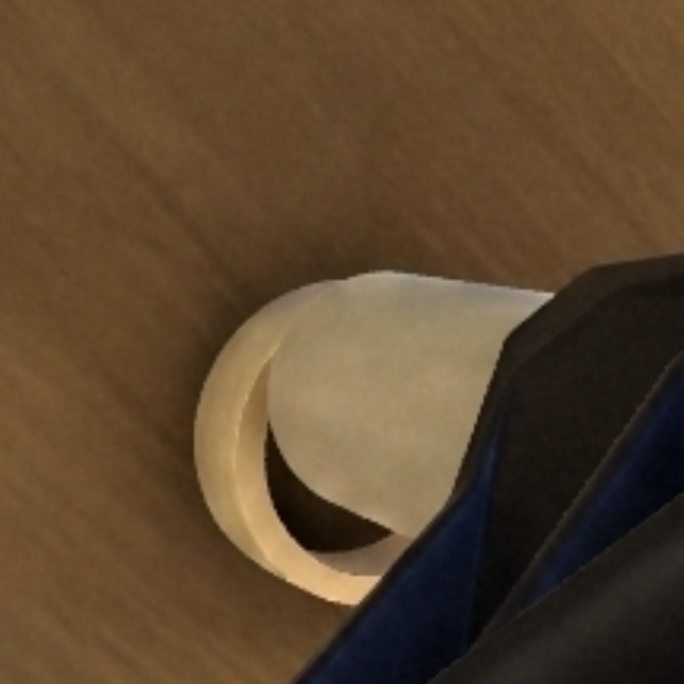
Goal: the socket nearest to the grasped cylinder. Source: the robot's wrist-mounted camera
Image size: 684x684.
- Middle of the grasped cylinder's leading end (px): [381, 391]
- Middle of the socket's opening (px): [387, 449]
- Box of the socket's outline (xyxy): [265, 321, 502, 575]
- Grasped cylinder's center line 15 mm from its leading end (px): [427, 406]
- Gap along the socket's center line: 6.6 mm
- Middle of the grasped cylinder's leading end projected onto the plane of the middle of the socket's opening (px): [359, 384]
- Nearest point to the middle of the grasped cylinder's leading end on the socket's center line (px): [410, 458]
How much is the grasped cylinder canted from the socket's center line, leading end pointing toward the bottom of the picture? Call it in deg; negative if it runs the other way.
+0.2
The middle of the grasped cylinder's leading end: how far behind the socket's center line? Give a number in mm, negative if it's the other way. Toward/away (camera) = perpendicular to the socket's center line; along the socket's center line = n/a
-6.8
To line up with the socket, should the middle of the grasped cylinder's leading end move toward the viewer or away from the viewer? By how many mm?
6.8 mm away
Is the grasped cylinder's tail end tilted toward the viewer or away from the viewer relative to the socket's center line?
Toward
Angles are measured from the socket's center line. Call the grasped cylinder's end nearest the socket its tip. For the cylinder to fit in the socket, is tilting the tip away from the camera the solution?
No
